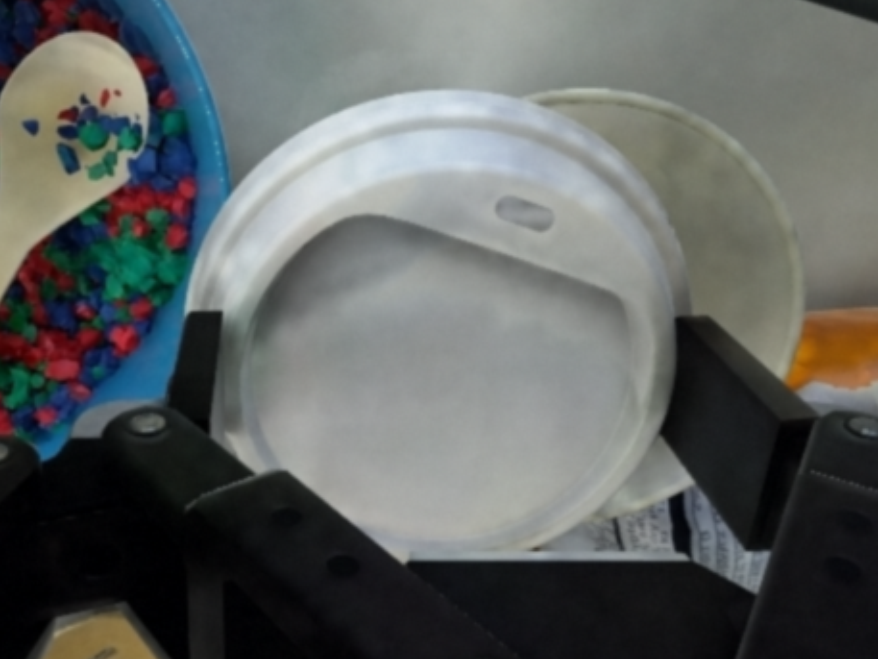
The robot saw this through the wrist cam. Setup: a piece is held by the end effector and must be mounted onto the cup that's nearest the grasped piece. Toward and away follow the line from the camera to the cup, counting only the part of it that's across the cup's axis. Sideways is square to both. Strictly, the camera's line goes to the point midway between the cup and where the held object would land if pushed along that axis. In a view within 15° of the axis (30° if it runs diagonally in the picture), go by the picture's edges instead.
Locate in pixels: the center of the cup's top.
[567, 323]
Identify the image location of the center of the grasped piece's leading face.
[432, 342]
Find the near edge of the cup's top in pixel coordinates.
[470, 114]
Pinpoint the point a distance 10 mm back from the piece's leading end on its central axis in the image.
[439, 366]
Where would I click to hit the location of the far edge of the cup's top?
[654, 509]
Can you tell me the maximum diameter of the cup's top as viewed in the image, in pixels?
476 px
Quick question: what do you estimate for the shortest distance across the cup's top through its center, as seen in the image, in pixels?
429 px
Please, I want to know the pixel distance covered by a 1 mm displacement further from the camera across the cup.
4.9
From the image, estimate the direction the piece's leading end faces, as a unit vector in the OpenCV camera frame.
[0.04, -0.40, 0.92]
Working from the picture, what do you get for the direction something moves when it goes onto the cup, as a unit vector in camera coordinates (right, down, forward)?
[0.07, -0.30, 0.95]
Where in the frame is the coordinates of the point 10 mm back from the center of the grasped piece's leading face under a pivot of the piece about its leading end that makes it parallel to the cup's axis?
[437, 361]
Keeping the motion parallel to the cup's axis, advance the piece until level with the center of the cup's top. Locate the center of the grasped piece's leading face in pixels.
[427, 322]
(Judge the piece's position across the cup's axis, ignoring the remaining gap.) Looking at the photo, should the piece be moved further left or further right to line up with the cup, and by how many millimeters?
Further right, 24.0 mm
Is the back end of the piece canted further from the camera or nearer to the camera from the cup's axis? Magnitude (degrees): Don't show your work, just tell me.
further, 6°
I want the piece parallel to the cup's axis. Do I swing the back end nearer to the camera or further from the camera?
nearer
